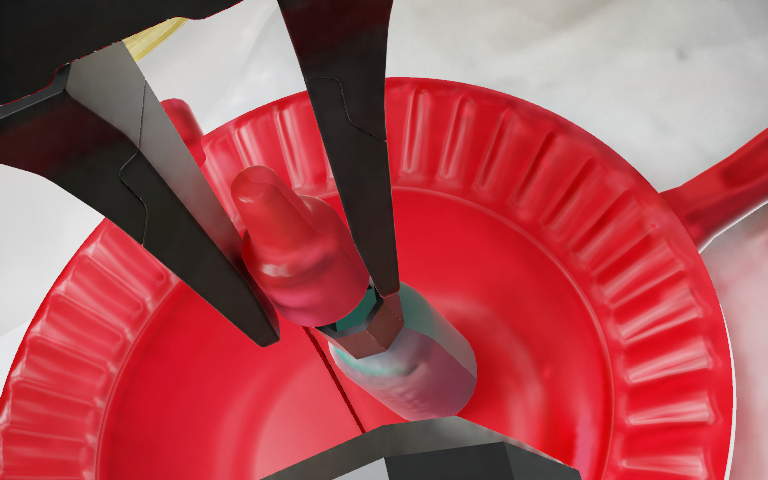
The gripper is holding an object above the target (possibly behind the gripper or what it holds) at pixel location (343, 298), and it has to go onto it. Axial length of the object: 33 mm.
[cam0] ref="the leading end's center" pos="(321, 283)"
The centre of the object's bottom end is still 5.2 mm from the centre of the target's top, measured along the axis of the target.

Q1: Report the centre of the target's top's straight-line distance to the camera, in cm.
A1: 28.6 cm
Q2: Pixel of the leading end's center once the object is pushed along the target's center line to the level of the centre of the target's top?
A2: (330, 292)
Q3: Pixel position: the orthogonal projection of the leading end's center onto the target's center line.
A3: (334, 289)
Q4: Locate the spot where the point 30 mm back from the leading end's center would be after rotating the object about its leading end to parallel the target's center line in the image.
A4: (259, 224)
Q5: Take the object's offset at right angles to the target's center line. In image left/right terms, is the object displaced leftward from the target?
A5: Yes
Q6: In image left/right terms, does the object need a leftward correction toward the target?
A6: No
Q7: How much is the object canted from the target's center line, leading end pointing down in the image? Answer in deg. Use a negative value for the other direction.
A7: 13
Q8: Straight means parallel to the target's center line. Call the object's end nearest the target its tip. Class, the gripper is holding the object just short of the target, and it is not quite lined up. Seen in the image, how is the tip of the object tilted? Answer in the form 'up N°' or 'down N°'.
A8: down 13°
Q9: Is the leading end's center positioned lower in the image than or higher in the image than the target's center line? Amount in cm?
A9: higher, 0.17 cm
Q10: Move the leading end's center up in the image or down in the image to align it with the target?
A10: down
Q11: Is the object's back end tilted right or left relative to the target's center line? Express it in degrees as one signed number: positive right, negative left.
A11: 1
